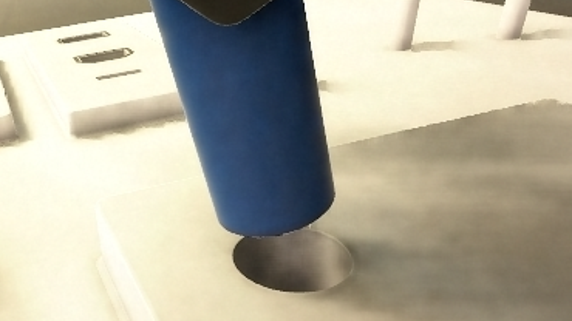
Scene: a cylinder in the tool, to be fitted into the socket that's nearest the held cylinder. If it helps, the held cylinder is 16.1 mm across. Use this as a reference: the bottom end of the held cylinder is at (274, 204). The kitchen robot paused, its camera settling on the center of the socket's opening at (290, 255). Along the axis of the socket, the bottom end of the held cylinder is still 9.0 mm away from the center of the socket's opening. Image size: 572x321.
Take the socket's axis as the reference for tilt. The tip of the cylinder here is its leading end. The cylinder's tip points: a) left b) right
b
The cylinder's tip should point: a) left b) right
a
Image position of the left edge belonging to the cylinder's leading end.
(218, 212)
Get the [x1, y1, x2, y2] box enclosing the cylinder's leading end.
[217, 173, 335, 240]
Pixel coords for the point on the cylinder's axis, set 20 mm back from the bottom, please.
(241, 69)
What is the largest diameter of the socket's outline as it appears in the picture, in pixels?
119 px
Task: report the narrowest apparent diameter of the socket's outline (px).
65 px
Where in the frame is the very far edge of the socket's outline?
(292, 225)
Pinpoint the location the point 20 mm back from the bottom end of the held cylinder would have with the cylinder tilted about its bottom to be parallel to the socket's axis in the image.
(283, 60)
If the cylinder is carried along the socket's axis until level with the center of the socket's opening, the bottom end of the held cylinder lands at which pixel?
(270, 257)
